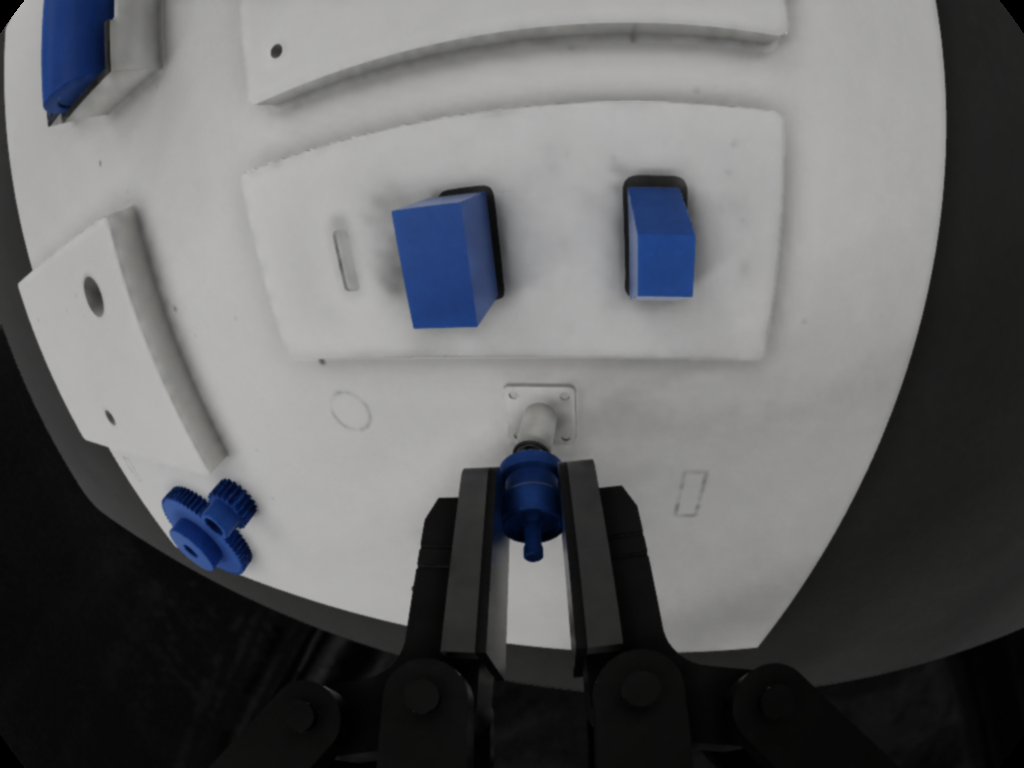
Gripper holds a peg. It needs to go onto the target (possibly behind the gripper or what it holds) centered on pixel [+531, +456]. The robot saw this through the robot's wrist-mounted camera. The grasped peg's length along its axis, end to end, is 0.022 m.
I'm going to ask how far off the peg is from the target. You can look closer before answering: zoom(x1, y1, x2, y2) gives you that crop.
zoom(410, 390, 610, 590)
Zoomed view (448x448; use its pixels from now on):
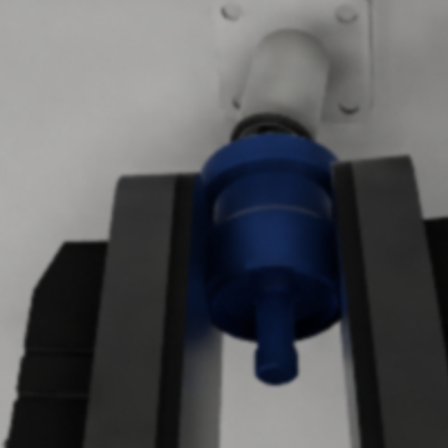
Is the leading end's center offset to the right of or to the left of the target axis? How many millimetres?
0.7 mm right
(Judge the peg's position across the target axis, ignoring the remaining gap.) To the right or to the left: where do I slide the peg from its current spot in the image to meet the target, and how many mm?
To the left, 0.7 mm
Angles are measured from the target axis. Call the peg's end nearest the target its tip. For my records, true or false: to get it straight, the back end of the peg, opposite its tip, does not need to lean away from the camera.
True
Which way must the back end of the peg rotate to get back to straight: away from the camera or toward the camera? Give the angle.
Toward the camera, 4°
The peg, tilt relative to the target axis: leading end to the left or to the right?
left
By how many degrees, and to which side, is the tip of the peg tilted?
11° to the left
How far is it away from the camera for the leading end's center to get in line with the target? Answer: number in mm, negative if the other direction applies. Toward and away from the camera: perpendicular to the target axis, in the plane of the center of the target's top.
-1.5
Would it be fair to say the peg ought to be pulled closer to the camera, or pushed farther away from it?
pulled
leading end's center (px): (272, 180)
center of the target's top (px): (271, 149)
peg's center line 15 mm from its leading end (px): (274, 307)
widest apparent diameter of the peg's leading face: 147 px
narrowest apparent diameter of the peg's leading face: 96 px
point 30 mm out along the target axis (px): (210, 399)
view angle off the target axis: 42°
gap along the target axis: 2.6 mm
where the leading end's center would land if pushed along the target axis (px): (276, 162)
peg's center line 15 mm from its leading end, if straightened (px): (245, 295)
